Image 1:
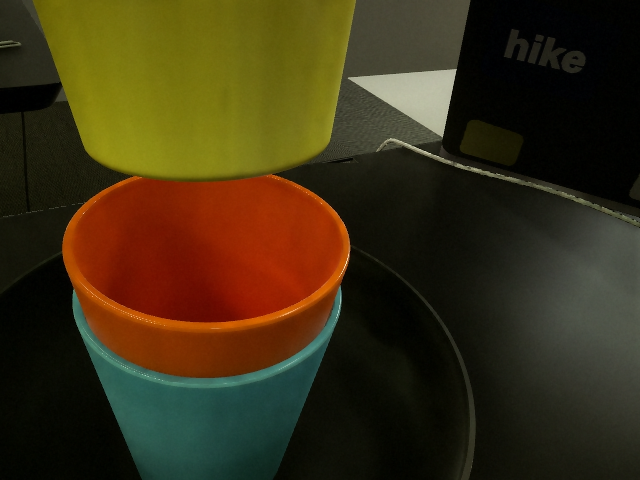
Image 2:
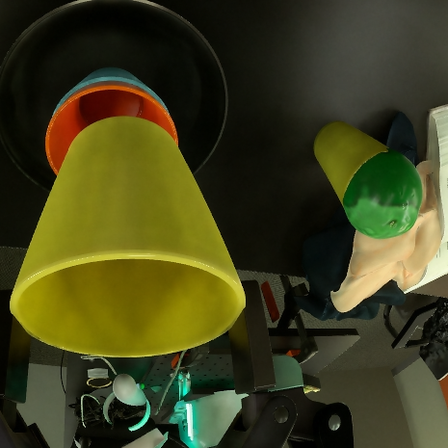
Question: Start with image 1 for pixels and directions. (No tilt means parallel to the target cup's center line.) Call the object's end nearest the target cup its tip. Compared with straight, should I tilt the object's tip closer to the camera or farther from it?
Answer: Farther from the camera.
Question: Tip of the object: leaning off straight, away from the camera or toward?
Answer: Toward
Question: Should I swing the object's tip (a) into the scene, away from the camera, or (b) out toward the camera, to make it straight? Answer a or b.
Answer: a
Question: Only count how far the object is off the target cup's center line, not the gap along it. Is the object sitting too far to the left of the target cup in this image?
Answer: Yes
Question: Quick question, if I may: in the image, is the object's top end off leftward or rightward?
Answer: It is off 4.3° leftward.
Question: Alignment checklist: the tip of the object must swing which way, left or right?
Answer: left
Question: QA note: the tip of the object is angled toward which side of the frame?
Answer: Right
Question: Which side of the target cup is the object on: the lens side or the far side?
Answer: the lens side
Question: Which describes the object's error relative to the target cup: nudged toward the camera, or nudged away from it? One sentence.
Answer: It's nudged toward the camera.
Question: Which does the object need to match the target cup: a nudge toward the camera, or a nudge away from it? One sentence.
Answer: It needs a nudge away from the camera.
